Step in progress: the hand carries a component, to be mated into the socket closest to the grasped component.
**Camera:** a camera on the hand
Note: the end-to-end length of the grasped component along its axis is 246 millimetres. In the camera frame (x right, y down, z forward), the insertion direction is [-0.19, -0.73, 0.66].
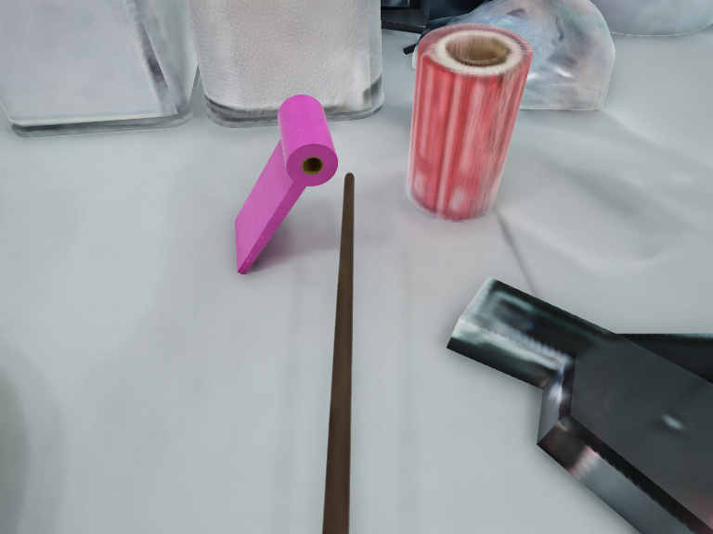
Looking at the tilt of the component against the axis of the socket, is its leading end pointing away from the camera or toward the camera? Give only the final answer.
toward
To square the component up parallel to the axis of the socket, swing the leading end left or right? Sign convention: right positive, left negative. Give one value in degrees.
-12.9
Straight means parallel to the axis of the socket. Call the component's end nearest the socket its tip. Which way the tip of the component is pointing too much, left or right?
It points too much to the right.
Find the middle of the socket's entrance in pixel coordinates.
(312, 165)
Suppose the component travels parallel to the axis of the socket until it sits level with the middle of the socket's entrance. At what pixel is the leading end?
(346, 162)
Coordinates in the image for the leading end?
(349, 174)
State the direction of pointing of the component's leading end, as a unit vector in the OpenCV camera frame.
[0.02, -0.80, 0.60]
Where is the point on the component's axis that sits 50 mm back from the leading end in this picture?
(345, 276)
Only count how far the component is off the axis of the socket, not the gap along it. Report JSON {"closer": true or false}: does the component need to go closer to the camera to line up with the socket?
{"closer": true}
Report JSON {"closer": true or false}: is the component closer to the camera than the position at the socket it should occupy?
{"closer": false}
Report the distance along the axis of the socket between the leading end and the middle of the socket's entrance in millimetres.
8 mm
